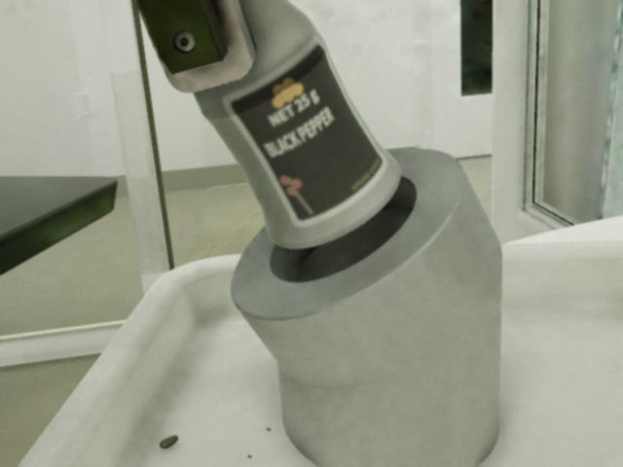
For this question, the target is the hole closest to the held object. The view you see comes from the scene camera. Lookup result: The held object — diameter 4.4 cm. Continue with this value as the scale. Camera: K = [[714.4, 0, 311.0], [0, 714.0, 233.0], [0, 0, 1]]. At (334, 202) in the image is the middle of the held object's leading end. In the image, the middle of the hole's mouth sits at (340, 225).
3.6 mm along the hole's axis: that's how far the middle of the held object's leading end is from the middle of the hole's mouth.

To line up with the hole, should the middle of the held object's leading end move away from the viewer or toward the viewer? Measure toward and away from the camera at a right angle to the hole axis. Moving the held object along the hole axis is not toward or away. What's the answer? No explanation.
toward
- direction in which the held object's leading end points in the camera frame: [0.46, 0.76, 0.46]
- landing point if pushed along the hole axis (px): (340, 211)
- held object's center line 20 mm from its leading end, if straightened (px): (301, 148)

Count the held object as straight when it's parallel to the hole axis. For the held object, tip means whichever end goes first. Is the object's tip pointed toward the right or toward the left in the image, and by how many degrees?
Toward the left, 2°

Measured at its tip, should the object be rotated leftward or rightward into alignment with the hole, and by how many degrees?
Rightward, 2°
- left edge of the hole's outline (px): (270, 269)
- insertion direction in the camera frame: [0.49, 0.76, 0.42]

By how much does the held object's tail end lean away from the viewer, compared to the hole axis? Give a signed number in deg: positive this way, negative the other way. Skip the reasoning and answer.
-2
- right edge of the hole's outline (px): (411, 181)
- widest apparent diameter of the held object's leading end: 147 px
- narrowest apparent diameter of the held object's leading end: 64 px
